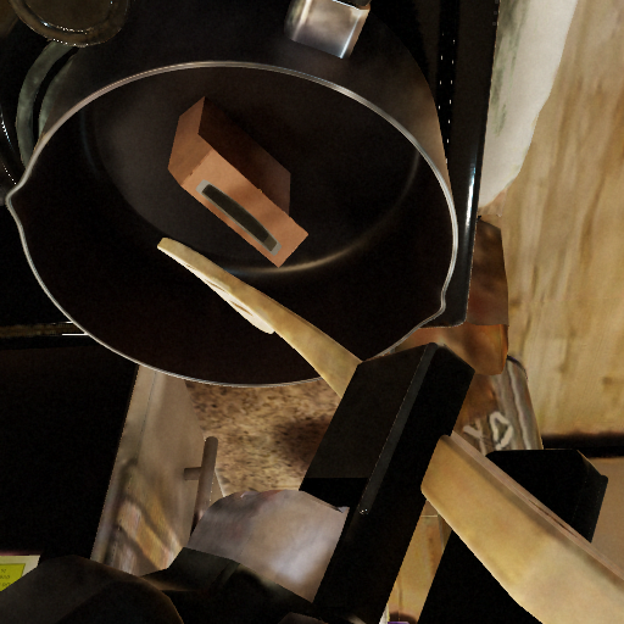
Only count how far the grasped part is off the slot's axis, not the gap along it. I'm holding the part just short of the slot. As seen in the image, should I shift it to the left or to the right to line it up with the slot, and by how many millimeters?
To the right, 21.5 mm
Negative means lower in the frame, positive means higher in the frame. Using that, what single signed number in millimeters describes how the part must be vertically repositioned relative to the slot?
+25.0 mm
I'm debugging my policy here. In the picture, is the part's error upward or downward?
Downward
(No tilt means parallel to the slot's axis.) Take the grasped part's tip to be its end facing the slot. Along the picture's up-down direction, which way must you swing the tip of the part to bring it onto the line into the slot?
Upward
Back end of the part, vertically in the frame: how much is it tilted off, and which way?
15°, up
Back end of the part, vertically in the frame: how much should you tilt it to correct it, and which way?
15°, down
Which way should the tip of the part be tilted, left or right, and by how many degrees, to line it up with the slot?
Left, 3 degrees
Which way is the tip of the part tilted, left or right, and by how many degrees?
Right, 3 degrees
